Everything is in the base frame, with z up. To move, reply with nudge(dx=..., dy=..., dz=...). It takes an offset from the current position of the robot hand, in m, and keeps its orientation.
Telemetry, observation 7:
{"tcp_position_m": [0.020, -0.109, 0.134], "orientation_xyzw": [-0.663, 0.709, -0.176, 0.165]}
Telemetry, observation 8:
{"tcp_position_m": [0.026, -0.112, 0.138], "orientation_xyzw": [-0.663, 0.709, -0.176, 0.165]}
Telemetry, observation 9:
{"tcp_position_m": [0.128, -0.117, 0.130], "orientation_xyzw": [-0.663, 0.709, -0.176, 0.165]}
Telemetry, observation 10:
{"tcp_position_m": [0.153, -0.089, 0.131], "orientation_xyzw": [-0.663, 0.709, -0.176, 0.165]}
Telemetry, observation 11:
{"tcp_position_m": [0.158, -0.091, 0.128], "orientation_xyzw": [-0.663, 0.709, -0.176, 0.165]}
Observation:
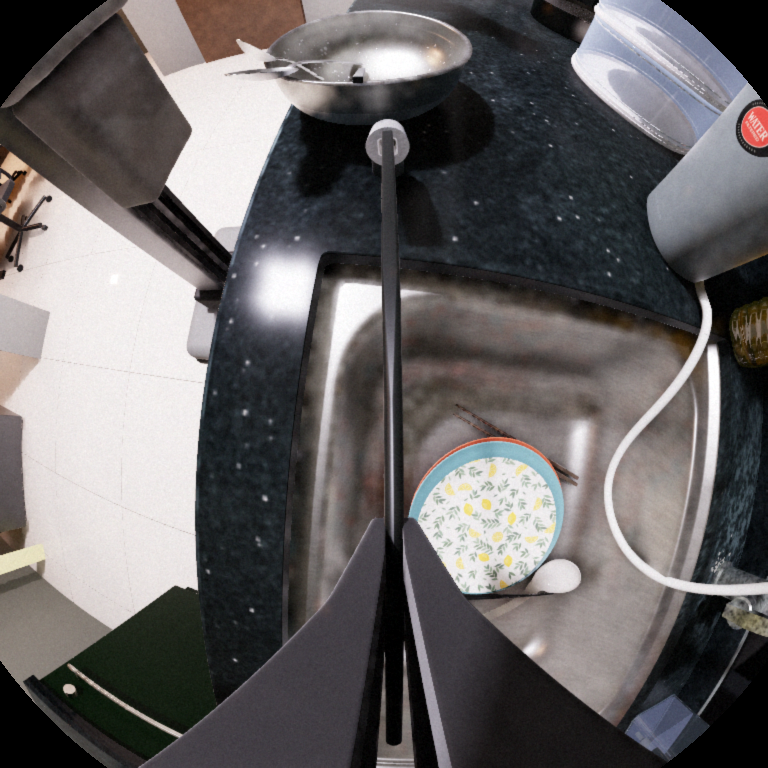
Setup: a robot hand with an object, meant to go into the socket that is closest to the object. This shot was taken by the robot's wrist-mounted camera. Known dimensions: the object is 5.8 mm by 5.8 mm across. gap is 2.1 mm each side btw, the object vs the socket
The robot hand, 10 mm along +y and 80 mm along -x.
nudge(dx=-0.080, dy=0.010, dz=0.000)

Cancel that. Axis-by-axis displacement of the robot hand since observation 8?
[0.132, 0.021, -0.010]

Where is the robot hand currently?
[0.158, -0.091, 0.128]
